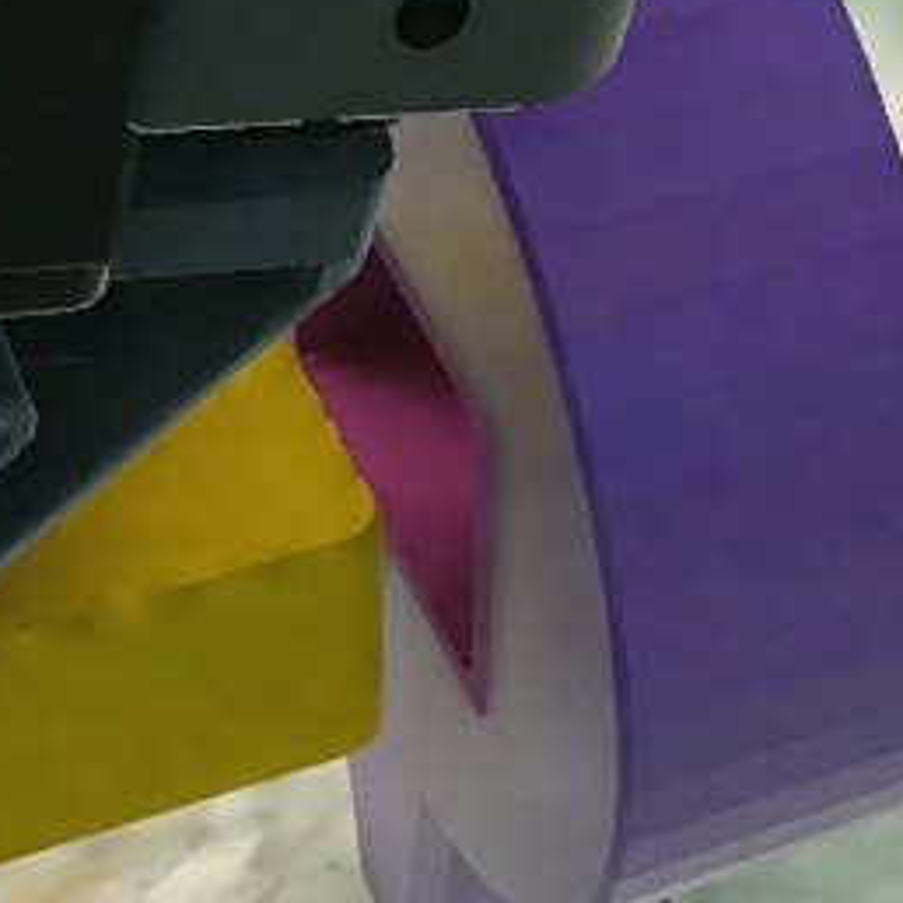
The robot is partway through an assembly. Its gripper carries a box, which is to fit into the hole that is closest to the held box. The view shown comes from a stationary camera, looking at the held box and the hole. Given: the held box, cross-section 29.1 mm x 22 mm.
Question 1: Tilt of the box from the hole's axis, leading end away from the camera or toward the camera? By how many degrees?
1° away
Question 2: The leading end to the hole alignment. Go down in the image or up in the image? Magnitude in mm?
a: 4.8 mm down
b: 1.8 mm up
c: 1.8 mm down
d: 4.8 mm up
d
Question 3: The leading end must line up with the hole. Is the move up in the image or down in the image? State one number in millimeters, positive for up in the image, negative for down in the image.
4.8
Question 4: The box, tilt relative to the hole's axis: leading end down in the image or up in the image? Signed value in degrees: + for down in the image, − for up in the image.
1
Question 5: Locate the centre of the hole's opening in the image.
(377, 387)
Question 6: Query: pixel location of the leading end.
(312, 483)
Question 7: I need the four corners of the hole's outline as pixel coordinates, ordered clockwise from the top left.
(282, 85), (477, 424), (471, 682), (296, 357)
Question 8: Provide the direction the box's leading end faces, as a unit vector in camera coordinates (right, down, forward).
[0.90, -0.29, 0.32]
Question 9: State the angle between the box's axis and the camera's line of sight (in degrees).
77
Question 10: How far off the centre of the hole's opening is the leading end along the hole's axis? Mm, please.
6.1 mm
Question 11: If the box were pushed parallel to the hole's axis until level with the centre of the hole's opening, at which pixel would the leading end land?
(399, 457)
